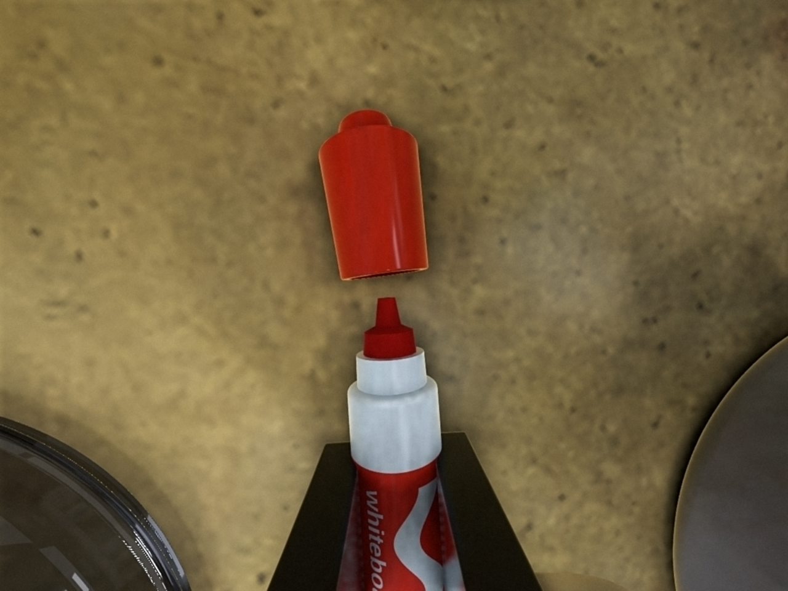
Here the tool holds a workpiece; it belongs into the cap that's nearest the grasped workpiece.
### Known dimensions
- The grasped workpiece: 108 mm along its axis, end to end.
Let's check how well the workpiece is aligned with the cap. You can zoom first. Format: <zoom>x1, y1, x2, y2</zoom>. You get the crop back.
<zoom>250, 260, 500, 510</zoom>
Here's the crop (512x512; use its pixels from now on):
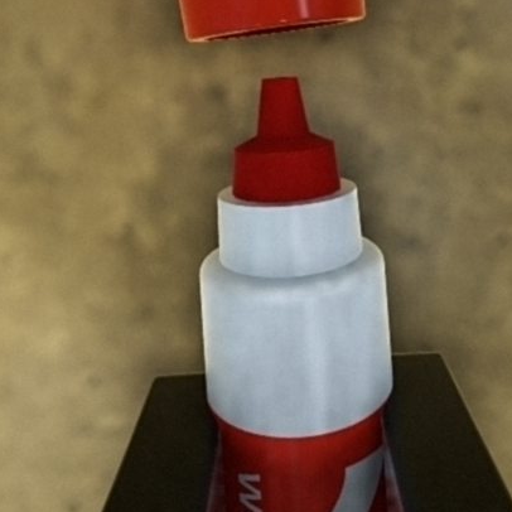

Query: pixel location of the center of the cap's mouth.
(276, 30)

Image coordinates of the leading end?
(279, 77)

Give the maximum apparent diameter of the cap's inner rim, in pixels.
146 px

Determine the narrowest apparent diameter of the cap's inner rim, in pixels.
6 px

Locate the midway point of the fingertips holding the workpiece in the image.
(306, 466)

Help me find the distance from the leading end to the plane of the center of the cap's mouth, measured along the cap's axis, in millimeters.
4.3 mm

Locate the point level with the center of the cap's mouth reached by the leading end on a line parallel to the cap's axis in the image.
(272, 29)

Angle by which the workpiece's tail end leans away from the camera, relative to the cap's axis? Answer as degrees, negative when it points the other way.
-1

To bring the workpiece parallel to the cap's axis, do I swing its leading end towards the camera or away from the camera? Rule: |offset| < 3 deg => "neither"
neither

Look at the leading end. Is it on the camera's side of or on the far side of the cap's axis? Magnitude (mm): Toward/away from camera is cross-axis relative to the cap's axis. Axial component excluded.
Hard to tell from this view: probably between 7.0 mm to the camera's side and 6.0 mm to the far side. A closer look or another angle would help.

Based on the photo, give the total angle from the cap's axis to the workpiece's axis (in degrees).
4 deg
